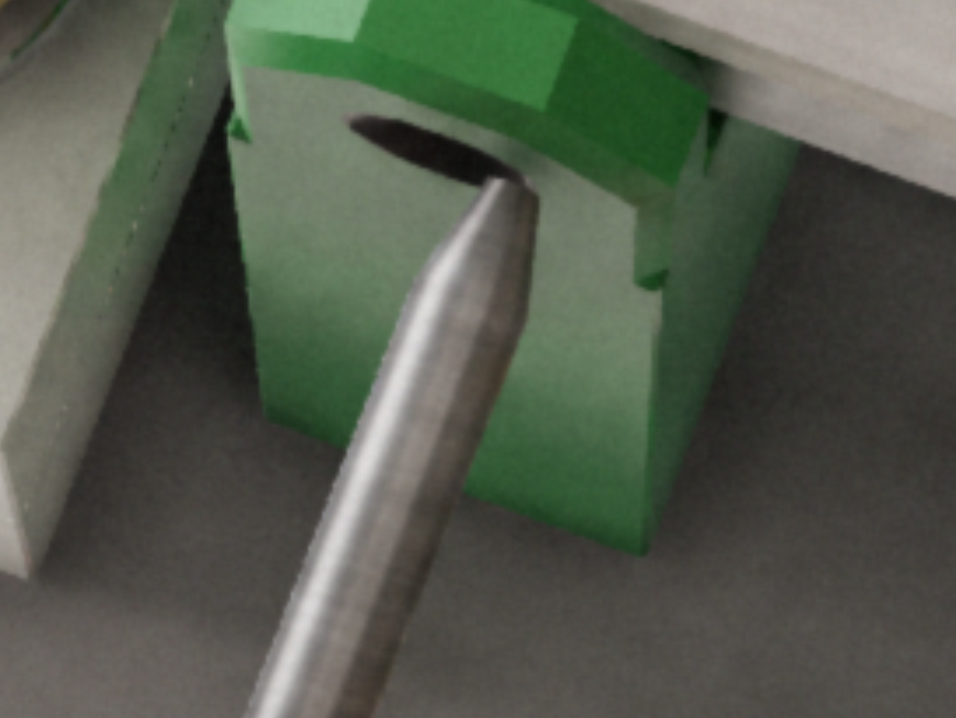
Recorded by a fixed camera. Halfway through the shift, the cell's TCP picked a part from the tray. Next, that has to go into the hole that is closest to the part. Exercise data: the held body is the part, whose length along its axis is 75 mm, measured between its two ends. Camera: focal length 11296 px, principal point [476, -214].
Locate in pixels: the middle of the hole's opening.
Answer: [440, 153]

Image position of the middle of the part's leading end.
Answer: [514, 188]

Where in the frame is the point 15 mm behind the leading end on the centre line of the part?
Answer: [406, 466]

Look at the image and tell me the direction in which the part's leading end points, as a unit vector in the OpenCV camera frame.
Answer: [0.36, -0.91, 0.20]

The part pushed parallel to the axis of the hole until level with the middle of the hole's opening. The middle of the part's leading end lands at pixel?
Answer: [522, 166]

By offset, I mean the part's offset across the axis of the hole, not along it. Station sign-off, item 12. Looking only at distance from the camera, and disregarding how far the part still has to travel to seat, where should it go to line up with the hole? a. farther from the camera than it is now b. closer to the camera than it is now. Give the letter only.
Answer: a

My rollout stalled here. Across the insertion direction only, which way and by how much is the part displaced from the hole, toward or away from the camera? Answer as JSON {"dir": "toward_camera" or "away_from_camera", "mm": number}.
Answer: {"dir": "toward_camera", "mm": 4.9}
